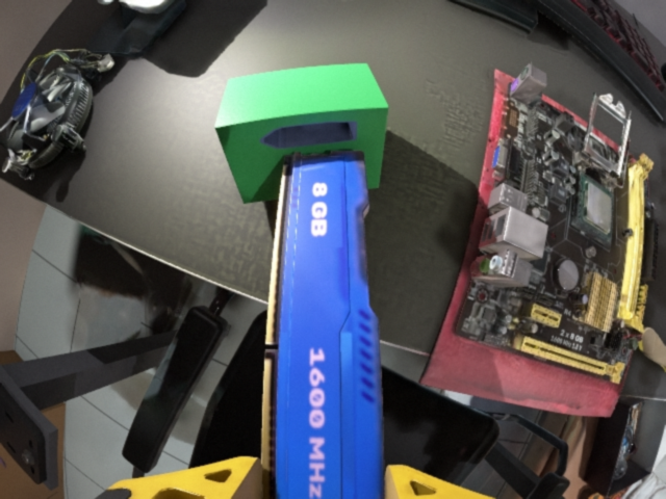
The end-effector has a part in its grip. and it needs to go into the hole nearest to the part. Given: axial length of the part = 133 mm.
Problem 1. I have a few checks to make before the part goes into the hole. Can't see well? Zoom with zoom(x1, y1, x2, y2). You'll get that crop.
zoom(140, 60, 550, 470)
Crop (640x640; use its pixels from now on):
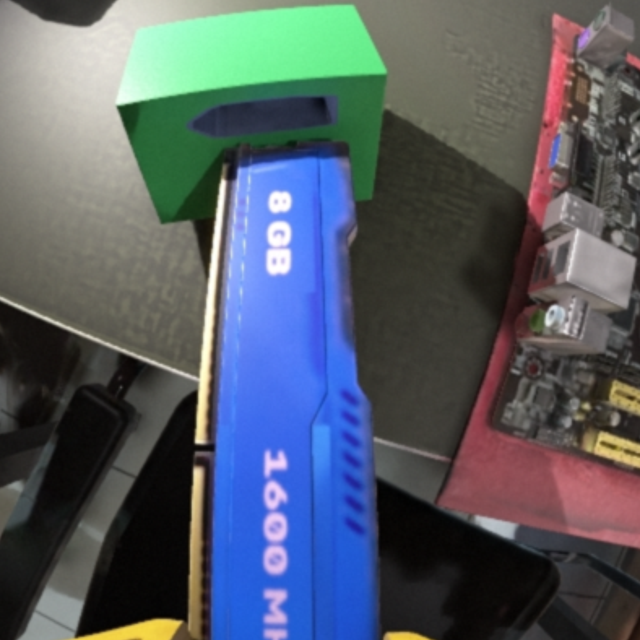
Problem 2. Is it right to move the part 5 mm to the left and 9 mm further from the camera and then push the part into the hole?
Not yet. That move goes the wrong way. Tilt the part's tail end 7 deg to the right, pivoting on its leading end. Move the part 5 mm to the left and 9 mm nearer to the camera. Then slide it straight in.
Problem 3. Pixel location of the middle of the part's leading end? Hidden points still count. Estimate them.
(286, 147)
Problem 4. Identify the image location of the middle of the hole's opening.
(262, 116)
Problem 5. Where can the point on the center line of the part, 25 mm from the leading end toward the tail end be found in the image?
(284, 218)
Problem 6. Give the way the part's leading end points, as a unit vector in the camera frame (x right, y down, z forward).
[-0.01, -0.87, 0.49]
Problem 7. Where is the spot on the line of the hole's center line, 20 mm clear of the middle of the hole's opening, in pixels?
(267, 167)
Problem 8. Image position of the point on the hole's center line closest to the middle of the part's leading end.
(263, 125)
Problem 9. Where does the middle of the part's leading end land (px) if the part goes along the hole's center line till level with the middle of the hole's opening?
(284, 138)
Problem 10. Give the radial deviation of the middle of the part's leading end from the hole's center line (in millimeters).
10
